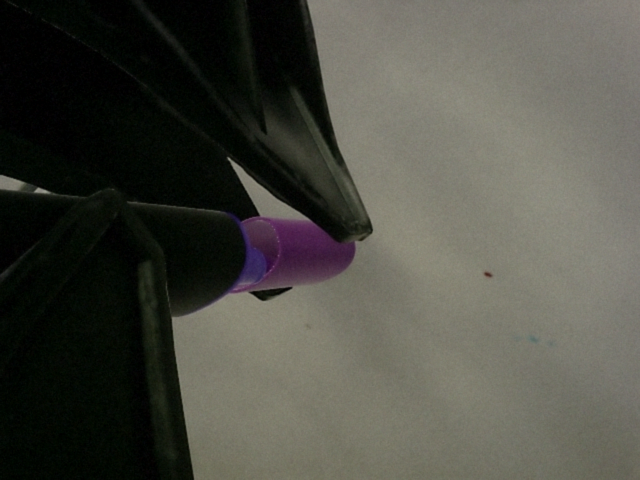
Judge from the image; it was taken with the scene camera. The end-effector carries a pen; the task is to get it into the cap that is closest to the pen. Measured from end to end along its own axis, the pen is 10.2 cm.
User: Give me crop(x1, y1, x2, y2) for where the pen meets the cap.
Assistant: crop(160, 140, 440, 420)
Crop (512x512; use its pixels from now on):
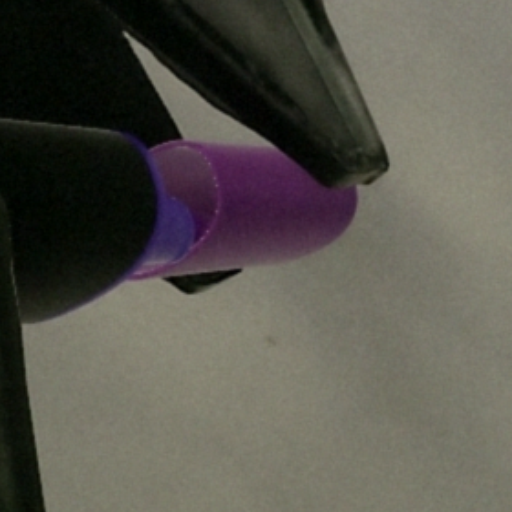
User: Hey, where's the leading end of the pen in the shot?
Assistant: [199, 231]
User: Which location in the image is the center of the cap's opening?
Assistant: [151, 212]
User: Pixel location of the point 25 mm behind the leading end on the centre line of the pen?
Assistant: [67, 229]
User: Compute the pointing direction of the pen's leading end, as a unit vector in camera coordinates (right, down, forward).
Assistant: [0.48, 0.04, 0.88]
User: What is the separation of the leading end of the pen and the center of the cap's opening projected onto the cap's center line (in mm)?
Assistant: 3.0 mm
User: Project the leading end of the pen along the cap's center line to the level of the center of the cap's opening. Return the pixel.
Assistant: [215, 230]
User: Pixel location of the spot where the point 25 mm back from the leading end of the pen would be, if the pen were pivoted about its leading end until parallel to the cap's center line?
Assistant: [34, 239]
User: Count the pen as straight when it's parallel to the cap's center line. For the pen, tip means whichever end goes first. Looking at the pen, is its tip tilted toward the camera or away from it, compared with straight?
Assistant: away
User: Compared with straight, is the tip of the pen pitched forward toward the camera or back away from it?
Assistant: The tip is pitched back away from the camera.
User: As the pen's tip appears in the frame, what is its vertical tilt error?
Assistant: Tip tilted down
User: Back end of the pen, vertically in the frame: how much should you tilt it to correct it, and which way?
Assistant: 2°, down
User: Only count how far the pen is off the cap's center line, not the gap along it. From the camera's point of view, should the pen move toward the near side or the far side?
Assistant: Toward the far side.
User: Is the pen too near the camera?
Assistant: Yes
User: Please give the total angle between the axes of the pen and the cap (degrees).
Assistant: 12°
